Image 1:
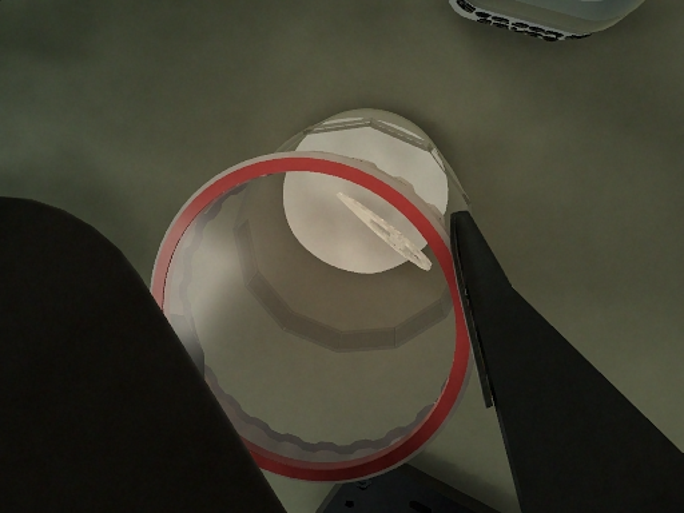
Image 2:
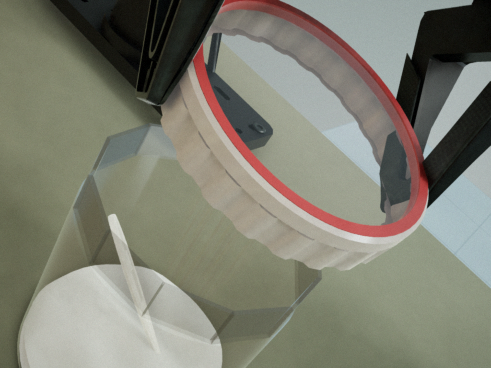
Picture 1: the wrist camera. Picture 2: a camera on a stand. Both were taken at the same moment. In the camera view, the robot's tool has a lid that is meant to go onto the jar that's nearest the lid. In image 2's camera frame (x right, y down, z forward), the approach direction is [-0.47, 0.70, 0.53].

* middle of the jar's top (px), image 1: (352,246)
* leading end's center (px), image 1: (317,310)
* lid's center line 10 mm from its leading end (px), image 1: (306,320)
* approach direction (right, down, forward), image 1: [0.10, -0.33, 0.94]
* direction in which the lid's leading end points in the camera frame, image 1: [0.25, -0.16, 0.96]
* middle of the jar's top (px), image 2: (214,208)
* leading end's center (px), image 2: (286,137)
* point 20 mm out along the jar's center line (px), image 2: (245,161)
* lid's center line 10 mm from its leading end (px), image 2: (307,117)
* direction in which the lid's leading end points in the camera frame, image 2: [-0.56, 0.52, 0.65]
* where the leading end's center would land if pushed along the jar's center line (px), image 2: (241,203)
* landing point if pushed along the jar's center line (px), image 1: (329,272)
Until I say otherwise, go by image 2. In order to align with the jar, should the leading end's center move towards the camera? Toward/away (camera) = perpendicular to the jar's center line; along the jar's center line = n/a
yes
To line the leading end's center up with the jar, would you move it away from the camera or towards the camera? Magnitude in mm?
10.2 mm towards
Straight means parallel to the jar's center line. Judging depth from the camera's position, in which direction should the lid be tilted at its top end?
Away from the camera's position
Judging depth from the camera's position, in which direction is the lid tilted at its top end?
Toward the camera's position
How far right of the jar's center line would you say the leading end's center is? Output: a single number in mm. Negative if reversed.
6.1
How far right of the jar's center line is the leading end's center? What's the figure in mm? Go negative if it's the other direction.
6.1
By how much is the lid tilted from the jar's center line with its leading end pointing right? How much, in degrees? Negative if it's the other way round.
-10
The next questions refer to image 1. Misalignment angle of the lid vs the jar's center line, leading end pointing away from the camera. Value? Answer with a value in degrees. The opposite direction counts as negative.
7
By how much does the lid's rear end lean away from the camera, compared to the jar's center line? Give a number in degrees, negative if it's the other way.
-7
